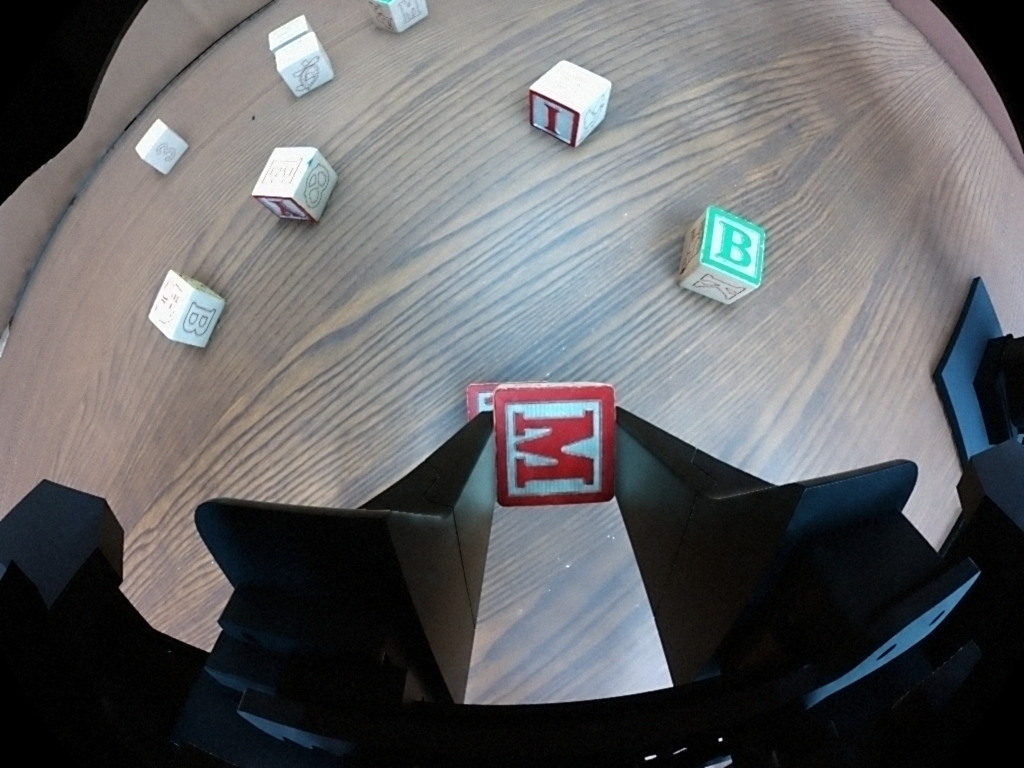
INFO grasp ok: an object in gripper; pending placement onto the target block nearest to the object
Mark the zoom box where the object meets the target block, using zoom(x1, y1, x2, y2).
zoom(410, 350, 660, 600)
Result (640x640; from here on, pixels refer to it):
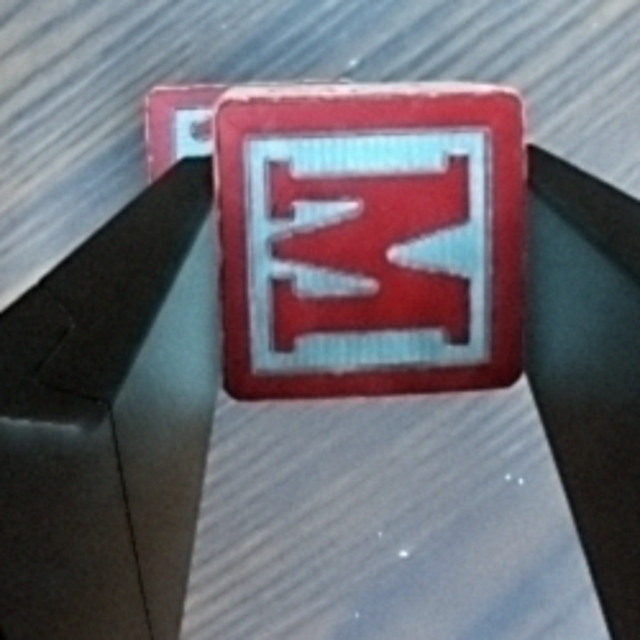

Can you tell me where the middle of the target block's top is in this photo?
[254, 189]

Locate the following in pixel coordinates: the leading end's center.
[348, 205]

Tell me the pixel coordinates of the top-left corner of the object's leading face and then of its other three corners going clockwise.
[223, 88], [465, 80], [467, 316], [231, 326]

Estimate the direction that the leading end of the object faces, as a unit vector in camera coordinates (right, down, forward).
[0.00, -0.03, 1.00]

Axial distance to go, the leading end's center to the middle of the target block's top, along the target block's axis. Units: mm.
Unclear when looking along the axis: roughly 10 to 25 mm. A side view would help.

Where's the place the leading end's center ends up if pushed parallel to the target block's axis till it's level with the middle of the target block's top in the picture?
[343, 201]

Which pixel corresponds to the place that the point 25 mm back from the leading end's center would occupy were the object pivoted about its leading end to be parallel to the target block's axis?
[359, 213]

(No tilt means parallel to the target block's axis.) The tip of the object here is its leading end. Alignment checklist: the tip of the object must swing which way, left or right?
right

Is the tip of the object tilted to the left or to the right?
The tip is tilted to the left.

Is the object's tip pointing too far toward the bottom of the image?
No

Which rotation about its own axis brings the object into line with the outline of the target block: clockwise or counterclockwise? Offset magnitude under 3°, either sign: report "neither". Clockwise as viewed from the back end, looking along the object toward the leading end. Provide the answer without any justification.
neither

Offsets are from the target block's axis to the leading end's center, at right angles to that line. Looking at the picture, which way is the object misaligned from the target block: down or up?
Down
